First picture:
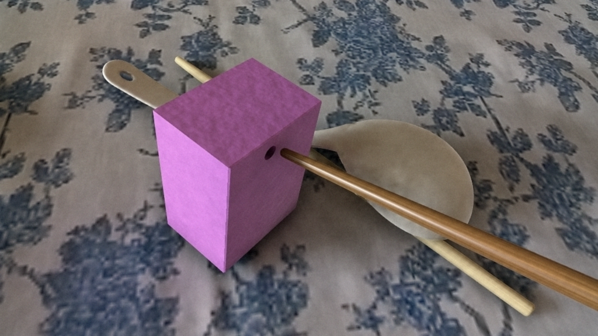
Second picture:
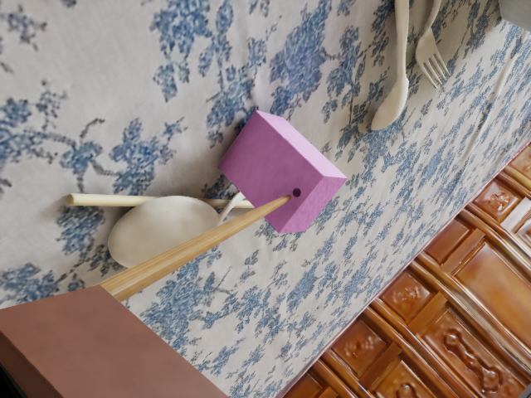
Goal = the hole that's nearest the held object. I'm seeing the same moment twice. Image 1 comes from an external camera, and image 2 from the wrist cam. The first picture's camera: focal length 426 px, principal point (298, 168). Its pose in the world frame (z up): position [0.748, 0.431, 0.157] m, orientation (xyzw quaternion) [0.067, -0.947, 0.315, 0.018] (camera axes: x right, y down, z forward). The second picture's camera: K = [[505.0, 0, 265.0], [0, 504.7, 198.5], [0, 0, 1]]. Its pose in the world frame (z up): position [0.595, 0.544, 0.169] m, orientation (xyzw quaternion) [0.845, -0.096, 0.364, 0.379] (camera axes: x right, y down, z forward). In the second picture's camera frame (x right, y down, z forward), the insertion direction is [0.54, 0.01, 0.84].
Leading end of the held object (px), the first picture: (282, 151)
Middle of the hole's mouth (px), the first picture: (270, 152)
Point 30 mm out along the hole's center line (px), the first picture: (350, 209)
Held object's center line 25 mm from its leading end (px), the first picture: (348, 181)
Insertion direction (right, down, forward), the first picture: [-0.77, -0.55, 0.33]
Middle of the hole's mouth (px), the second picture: (296, 192)
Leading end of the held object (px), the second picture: (289, 196)
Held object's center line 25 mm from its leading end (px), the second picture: (275, 204)
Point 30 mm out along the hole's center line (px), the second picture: (267, 191)
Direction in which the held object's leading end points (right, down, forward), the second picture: [0.32, -0.15, 0.94]
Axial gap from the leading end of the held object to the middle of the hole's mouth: 1.5 mm
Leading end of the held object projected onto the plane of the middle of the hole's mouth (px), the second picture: (290, 196)
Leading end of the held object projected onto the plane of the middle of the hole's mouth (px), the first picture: (278, 149)
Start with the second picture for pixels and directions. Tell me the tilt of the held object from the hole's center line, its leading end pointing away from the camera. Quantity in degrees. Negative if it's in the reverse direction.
+14
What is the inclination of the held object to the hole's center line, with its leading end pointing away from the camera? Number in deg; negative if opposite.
+14
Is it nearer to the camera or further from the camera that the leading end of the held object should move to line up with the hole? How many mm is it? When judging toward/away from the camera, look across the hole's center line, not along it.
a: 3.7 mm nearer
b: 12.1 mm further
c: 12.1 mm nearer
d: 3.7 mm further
a
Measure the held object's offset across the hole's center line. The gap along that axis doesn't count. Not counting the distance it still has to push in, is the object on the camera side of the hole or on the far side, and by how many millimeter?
On the far side, 3.7 mm.
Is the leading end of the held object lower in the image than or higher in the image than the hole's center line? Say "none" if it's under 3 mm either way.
none
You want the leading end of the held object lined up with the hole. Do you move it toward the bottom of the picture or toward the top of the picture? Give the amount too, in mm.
2.4 mm up
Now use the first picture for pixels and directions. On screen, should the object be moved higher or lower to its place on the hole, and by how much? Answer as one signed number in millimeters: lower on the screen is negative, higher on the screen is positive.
-2.5 mm
